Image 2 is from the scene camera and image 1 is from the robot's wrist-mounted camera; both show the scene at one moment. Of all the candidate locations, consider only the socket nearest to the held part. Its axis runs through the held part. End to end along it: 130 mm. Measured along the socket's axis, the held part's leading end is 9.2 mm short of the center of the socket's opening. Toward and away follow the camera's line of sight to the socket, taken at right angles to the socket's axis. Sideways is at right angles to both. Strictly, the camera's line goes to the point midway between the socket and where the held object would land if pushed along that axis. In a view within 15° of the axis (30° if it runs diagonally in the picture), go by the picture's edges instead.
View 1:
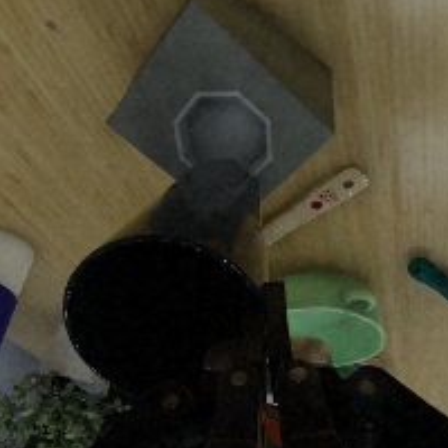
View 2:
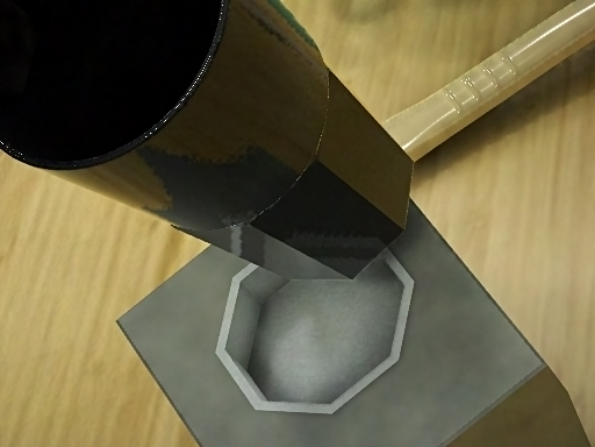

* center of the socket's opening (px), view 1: [222, 140]
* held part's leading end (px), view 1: [220, 196]
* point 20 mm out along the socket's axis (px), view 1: [215, 154]
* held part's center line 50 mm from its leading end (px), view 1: [205, 232]
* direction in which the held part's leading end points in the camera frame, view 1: [0.11, -0.43, 0.90]
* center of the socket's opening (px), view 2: [313, 317]
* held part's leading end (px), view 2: [335, 199]
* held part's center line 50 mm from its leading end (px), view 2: [251, 139]
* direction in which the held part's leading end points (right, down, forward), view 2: [0.47, 0.32, 0.82]
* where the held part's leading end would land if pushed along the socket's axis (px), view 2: [346, 213]
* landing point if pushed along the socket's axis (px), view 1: [223, 189]
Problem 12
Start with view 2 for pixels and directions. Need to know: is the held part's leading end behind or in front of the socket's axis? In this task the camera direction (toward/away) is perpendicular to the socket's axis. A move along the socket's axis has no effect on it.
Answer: behind
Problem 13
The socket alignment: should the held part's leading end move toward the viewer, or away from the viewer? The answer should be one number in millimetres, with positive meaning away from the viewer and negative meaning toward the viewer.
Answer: -20
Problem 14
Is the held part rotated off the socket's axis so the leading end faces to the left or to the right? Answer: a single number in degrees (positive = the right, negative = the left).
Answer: 8
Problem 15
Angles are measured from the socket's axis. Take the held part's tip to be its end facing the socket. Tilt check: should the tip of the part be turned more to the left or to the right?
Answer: left
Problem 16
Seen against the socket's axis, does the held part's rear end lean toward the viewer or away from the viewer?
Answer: toward
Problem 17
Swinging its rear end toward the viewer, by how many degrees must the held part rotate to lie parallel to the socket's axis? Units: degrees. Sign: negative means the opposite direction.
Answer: -3
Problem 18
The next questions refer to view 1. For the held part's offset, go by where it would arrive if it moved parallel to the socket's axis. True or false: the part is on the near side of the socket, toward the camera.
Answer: False
